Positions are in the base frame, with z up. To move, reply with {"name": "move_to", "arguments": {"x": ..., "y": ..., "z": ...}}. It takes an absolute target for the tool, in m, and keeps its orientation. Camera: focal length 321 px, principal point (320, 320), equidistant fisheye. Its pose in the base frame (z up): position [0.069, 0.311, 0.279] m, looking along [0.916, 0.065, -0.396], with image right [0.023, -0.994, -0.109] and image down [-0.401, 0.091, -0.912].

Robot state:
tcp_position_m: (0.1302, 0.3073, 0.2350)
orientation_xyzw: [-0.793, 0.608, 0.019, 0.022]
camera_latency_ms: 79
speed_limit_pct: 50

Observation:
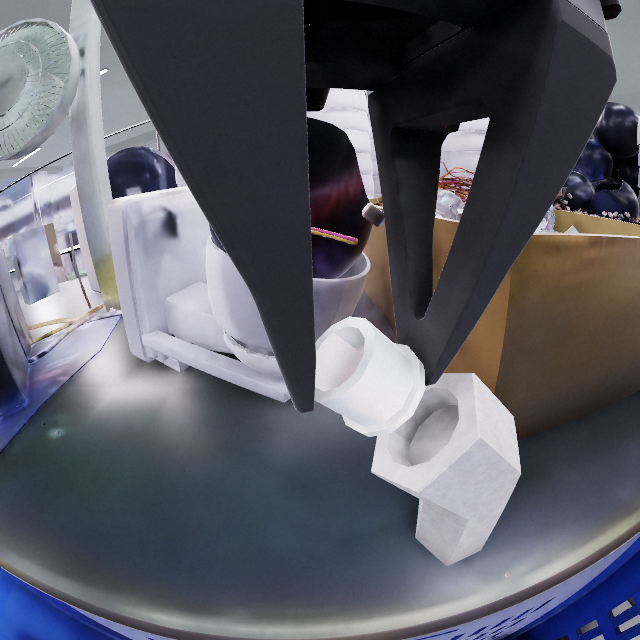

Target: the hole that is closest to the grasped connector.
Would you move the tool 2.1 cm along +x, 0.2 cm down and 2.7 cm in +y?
{"name": "move_to", "arguments": {"x": 0.1512, "y": 0.3343, "z": 0.2330}}
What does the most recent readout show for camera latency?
79 ms
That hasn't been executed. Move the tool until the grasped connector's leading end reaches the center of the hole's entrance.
{"name": "move_to", "arguments": {"x": 0.1314, "y": 0.2963, "z": 0.2203}}
